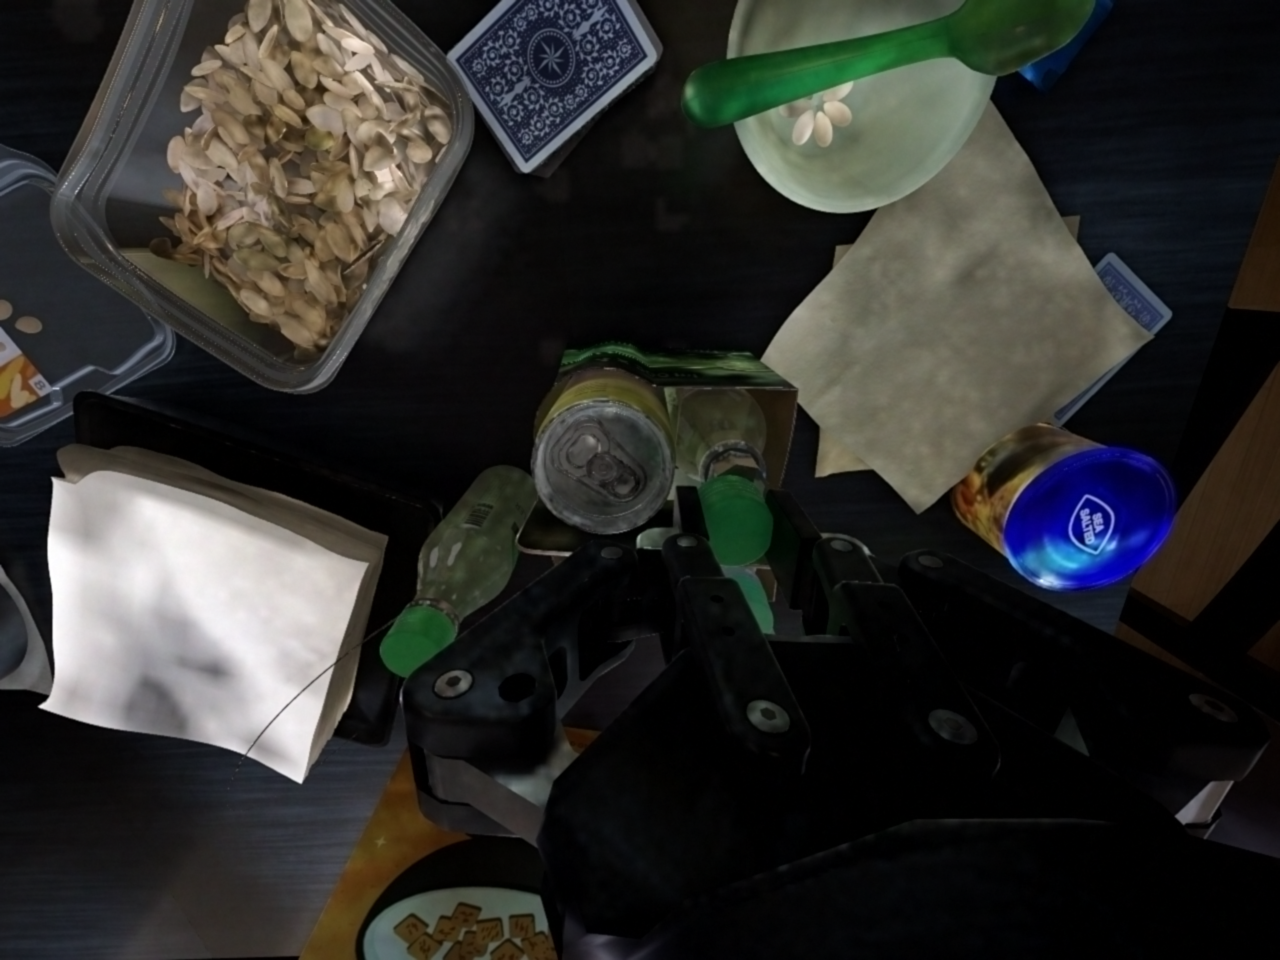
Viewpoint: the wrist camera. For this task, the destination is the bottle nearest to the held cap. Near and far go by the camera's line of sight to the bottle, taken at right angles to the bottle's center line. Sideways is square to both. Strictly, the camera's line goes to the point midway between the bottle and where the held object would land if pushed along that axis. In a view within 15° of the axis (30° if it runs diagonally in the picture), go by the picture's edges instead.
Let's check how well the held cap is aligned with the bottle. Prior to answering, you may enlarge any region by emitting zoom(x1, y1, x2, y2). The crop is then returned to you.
zoom(620, 430, 780, 590)
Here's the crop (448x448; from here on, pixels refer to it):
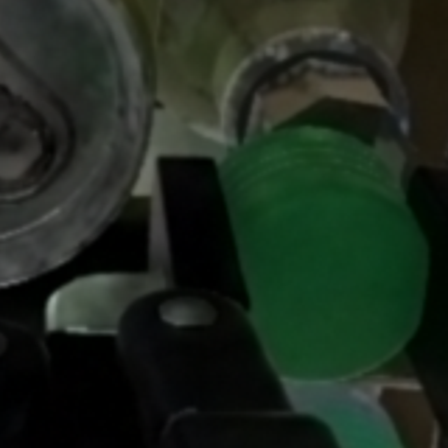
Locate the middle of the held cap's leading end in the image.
(295, 219)
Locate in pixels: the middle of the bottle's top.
(336, 170)
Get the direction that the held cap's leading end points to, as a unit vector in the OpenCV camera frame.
[0.00, -0.38, 0.93]
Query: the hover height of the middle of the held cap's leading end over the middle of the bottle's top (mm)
9.7 mm
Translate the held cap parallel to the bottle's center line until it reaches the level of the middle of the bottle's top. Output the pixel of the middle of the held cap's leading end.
(284, 187)
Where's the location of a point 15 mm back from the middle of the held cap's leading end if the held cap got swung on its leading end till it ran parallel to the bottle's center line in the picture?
(315, 276)
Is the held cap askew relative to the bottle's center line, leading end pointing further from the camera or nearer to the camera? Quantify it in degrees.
nearer, 0.3°
